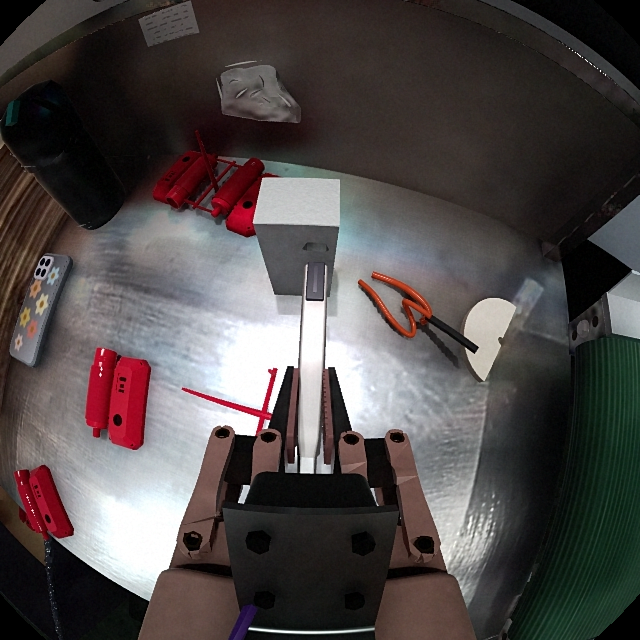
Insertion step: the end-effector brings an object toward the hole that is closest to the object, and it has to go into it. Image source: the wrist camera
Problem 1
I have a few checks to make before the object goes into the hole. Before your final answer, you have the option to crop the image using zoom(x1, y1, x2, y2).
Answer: zoom(260, 210, 420, 370)
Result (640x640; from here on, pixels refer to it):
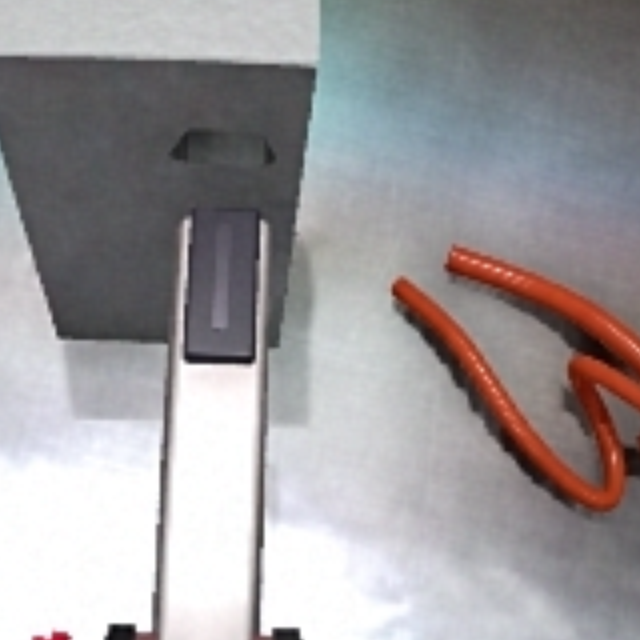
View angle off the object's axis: 61°
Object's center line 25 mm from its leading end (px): (217,351)
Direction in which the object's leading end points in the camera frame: [0.04, -0.95, 0.31]
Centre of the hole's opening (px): (223,148)
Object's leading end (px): (224,218)
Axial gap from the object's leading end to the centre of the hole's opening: 12.8 mm

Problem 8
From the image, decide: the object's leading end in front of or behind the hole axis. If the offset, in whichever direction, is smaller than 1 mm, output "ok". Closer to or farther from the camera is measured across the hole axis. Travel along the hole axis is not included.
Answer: Behind

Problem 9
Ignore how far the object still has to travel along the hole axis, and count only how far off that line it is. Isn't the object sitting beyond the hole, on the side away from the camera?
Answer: Yes
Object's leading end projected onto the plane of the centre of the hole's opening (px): (227,155)

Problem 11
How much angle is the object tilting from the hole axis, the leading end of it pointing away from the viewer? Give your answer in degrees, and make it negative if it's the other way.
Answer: 0
